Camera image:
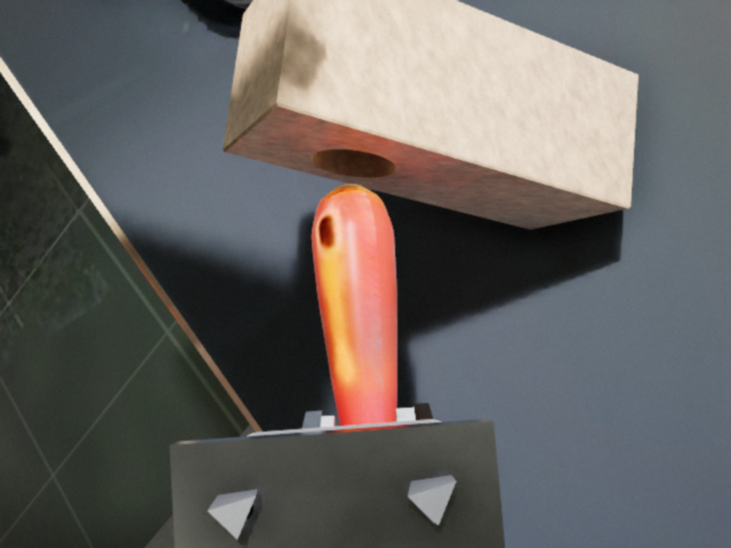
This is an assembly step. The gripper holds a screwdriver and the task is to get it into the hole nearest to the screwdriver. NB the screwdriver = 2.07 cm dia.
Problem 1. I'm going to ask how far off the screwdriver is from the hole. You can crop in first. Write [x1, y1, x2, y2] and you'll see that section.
[200, 120, 550, 470]
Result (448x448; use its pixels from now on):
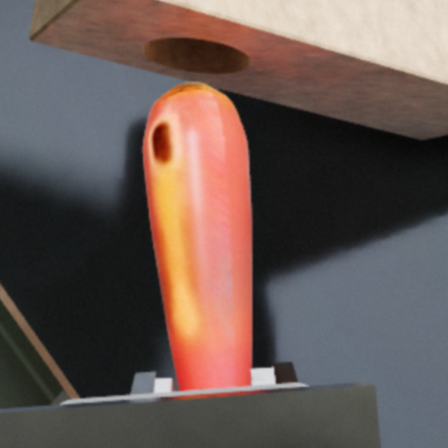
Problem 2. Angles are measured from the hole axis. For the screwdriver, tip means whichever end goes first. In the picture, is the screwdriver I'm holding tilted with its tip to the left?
Yes
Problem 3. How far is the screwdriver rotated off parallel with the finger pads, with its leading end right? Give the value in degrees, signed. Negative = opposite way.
-1
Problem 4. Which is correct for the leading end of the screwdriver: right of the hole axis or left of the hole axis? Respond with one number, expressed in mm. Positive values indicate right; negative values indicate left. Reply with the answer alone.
-0.5
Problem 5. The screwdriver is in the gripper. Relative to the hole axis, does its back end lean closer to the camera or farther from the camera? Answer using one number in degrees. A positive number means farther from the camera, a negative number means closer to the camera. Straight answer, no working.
-8
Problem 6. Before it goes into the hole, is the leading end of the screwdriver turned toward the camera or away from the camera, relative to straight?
away
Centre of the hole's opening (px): (196, 56)
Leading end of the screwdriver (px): (190, 89)
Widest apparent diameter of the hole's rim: 110 px
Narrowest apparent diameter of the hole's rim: 34 px
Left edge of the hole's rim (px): (141, 49)
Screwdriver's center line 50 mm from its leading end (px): (211, 337)
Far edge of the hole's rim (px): (194, 72)
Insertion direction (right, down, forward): [0.11, -0.98, 0.16]
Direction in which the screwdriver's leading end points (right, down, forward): [-0.08, -0.96, 0.28]
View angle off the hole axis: 72 deg
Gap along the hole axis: 6.7 mm
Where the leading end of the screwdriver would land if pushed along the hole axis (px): (194, 57)
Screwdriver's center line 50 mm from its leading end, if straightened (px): (159, 339)
